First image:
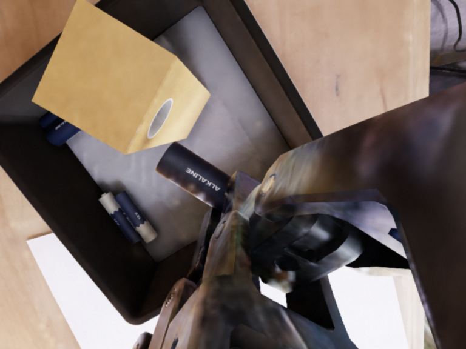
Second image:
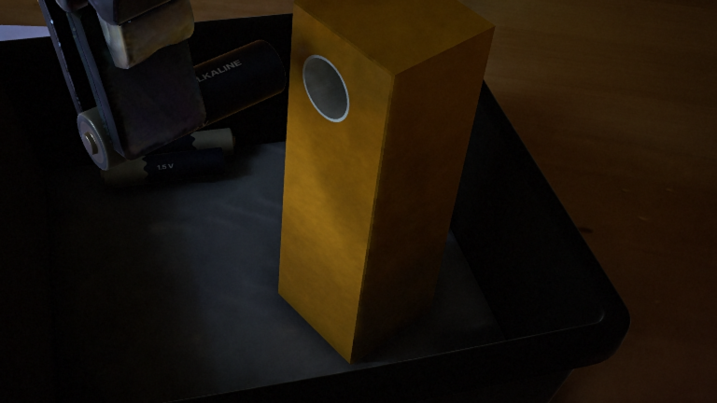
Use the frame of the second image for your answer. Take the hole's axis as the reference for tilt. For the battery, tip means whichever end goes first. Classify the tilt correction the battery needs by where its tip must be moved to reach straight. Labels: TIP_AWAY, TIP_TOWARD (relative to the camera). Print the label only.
TIP_AWAY

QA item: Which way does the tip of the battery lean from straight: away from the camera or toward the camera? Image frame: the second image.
The tip leans 3.2° toward the camera.

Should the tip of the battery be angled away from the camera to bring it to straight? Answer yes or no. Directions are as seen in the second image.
yes

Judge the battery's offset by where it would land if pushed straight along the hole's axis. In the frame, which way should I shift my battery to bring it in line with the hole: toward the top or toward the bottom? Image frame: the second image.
bottom

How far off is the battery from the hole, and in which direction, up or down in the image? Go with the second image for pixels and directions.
10.9 mm up

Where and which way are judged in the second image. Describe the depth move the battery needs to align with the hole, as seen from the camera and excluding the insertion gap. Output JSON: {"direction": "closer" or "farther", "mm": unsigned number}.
{"direction": "closer", "mm": 4.5}

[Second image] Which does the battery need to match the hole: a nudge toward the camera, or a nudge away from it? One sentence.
It needs a nudge toward the camera.

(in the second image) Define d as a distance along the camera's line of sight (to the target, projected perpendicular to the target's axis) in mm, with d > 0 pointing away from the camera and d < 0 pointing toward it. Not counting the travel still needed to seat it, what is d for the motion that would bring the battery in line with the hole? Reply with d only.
-4.5
